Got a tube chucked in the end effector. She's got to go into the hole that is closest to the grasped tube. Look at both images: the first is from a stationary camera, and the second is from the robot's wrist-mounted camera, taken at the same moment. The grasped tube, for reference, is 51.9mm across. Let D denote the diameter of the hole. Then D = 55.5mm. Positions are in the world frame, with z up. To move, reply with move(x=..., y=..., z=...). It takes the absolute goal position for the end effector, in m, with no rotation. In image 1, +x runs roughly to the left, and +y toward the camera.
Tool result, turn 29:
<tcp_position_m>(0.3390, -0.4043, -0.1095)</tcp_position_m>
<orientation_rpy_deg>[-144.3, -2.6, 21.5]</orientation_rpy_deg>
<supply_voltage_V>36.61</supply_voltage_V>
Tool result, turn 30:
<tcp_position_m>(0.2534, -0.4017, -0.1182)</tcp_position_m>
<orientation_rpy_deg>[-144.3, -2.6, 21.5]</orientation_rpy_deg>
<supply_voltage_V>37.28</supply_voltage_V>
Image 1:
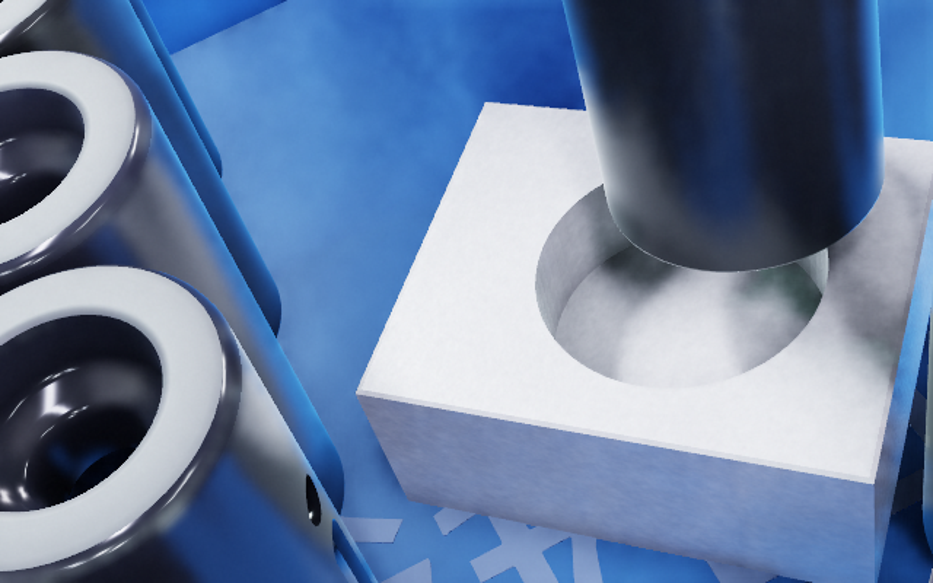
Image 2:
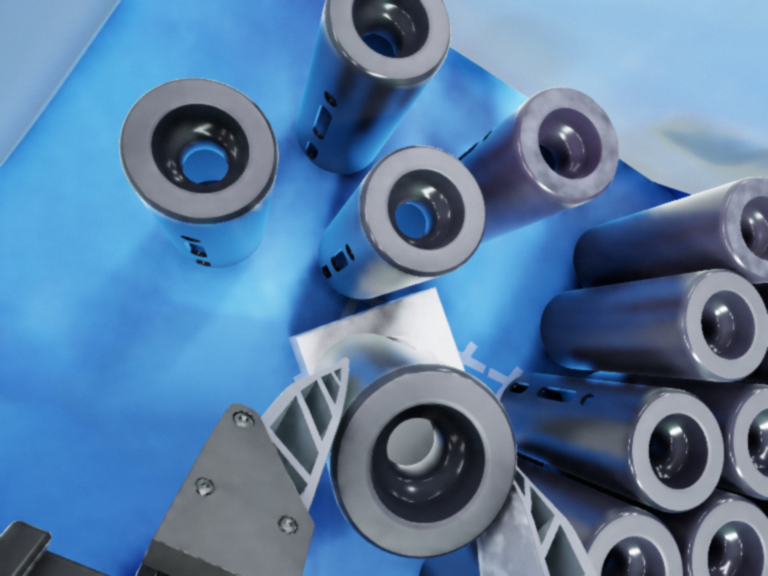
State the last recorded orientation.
[-144.3, -2.6, 21.5]
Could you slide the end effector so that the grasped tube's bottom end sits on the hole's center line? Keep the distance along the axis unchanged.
move(x=0.2683, y=-0.3900, z=-0.1182)
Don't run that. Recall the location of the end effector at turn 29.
(0.3390, -0.4043, -0.1095)
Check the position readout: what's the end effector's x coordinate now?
0.2534 m
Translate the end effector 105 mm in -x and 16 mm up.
move(x=0.1484, y=-0.4017, z=-0.1022)
